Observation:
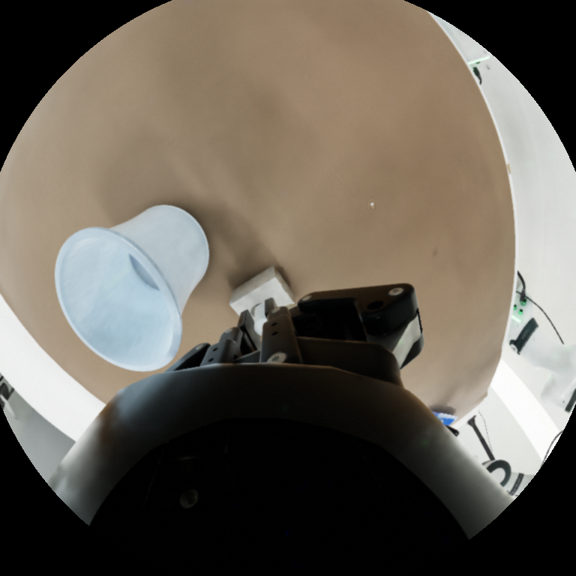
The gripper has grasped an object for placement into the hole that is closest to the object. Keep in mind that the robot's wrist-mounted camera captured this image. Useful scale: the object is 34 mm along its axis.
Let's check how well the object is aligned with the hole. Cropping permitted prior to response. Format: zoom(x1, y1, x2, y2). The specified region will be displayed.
zoom(210, 280, 310, 380)
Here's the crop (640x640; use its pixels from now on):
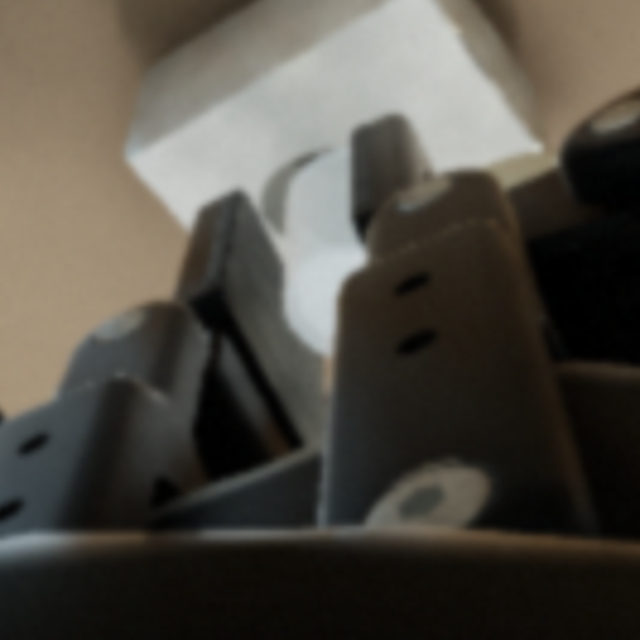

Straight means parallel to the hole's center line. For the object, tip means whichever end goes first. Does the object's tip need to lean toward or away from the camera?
It needs to lean toward the camera.

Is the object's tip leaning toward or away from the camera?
It's leaning away from the camera.

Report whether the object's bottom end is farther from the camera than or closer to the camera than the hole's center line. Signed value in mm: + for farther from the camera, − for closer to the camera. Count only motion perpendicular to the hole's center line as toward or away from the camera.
-2

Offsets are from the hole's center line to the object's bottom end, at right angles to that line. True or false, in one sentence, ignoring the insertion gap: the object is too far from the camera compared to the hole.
False, it is not too far from the camera.

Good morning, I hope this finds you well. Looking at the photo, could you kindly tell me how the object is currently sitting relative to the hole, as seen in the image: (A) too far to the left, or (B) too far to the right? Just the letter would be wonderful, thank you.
B
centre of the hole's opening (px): (328, 203)
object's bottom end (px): (348, 203)
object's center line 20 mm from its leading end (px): (352, 257)
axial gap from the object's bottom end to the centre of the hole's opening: 3 mm
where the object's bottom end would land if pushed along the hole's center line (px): (348, 191)
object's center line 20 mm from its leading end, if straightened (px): (353, 296)
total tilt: 15 degrees
